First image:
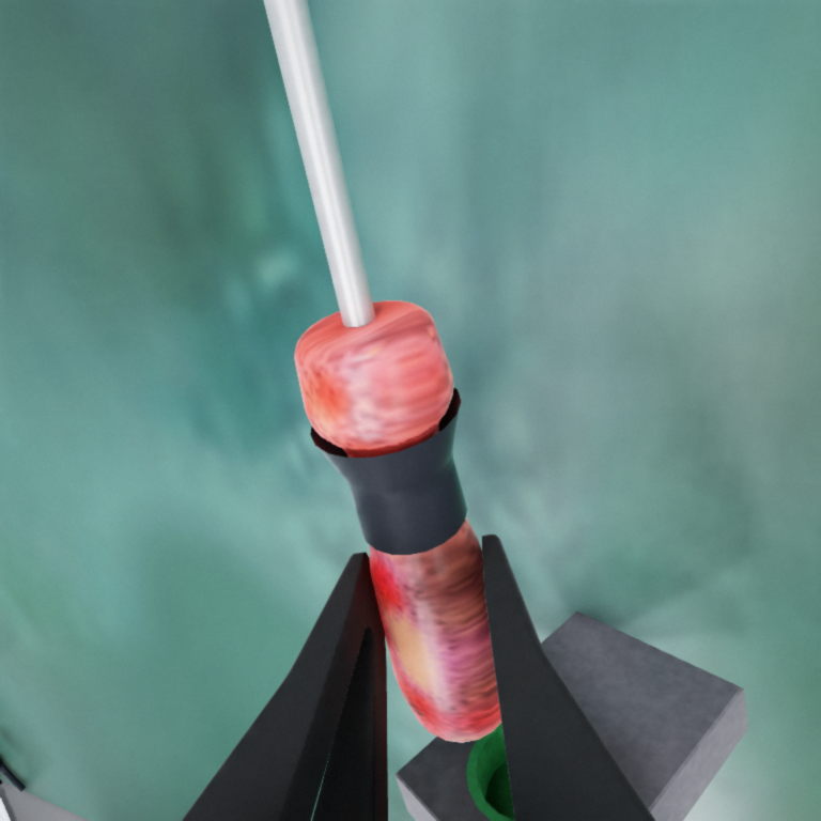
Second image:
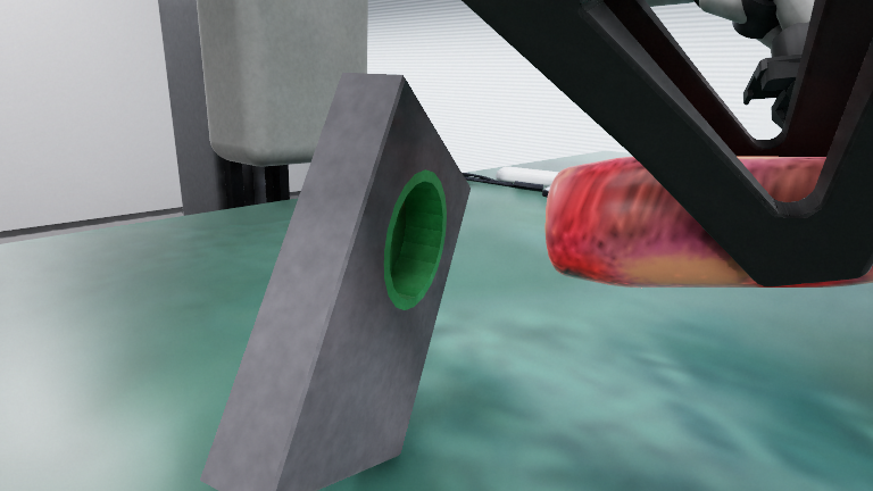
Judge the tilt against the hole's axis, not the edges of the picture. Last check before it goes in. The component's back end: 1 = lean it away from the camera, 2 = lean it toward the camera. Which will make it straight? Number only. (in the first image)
1
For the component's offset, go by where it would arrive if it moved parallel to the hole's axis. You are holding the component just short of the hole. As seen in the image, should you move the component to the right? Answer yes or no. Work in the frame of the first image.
Yes
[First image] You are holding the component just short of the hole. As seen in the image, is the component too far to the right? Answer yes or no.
No
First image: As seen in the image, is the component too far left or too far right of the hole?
Too far left
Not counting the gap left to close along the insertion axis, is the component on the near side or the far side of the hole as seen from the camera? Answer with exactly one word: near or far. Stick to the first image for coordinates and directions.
near
